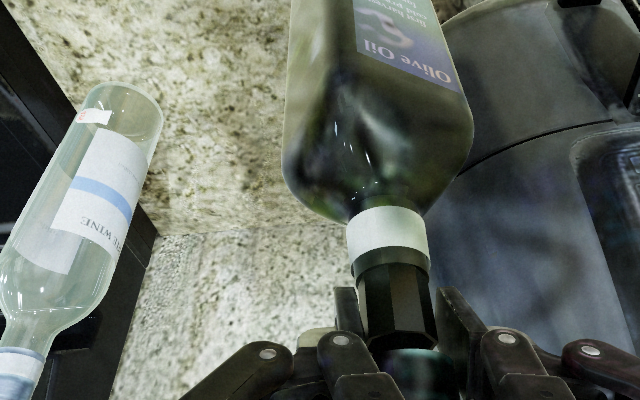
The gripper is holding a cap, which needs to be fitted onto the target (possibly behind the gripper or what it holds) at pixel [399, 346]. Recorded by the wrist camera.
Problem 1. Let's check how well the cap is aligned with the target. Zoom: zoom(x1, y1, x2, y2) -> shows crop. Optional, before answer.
zoom(340, 240, 500, 400)
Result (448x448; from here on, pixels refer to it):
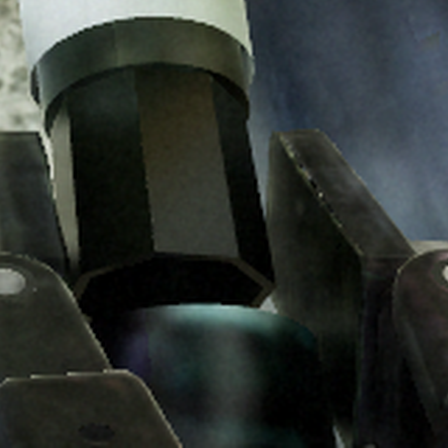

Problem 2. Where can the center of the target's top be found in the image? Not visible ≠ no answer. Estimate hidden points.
(167, 298)

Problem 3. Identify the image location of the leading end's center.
(178, 356)

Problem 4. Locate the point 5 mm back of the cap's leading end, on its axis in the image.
(184, 401)

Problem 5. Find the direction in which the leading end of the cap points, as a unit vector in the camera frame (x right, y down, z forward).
[0.00, -0.77, 0.64]

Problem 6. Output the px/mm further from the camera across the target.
3.4

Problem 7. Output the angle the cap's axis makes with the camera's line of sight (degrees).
71

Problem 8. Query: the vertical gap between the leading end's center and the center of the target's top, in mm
9.4

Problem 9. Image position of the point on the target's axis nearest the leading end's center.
(176, 375)

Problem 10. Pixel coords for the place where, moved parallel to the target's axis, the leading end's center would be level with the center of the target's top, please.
(168, 278)

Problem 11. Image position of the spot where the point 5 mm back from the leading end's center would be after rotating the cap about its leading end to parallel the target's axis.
(184, 401)

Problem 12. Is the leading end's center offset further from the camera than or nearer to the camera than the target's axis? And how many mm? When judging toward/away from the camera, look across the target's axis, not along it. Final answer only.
5.6 mm nearer

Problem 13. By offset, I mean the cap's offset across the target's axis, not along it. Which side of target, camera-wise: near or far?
Near.

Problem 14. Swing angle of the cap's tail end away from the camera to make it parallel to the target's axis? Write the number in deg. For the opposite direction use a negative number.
-1

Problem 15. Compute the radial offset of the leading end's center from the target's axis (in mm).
5.6
